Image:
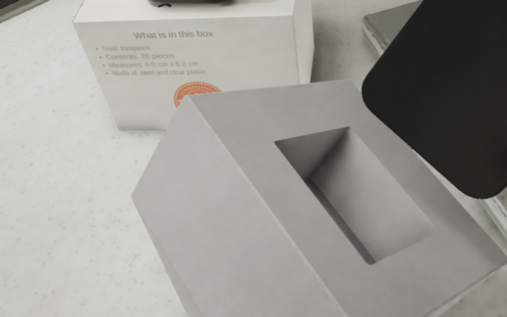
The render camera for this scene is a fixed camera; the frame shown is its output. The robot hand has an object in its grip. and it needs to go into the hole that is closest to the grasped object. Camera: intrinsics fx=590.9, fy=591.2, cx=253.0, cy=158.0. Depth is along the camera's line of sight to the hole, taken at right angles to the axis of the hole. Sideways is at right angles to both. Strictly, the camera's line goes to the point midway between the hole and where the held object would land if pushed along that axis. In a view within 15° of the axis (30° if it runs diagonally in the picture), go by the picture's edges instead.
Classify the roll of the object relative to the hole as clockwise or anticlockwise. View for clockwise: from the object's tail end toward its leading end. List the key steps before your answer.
Across its leading end, its midline runs from (384,86) to (489,177)
Matched to the hole, that would run from (392,83) to (483,181)
So it's rolled about 14° anticlockwise
=> anticlockwise

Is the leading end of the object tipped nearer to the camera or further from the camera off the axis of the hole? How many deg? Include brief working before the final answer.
Leading end at (435,130)
20 mm back along its center line: (480,82)
If it were straight, that would be at (481,82)
The difference has a component of 0.1 px nearer to the camera
At about 1.18 px/mm, that's 0.1 / 1.18 = 0.1 mm
Its tail end leans asin(0.1 / 20) = 0° that way
=> 0°

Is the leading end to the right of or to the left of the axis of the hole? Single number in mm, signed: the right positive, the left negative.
6.1

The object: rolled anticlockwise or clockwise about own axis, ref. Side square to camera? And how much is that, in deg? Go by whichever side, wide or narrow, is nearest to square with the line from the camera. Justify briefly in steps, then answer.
Across its leading end, its midline runs from (384,86) to (489,177)
Square to the camera, that would run from (384,86) to (490,176)
So it's rolled about 2° clockwise
=> clockwise, 2°

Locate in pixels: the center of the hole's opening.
(358,187)

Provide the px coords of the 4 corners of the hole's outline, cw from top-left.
(272,141), (350,126), (439,231), (369,266)

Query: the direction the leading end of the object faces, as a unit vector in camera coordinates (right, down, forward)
[-0.45, 0.66, 0.60]

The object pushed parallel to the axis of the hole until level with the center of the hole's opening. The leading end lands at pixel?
(370,200)
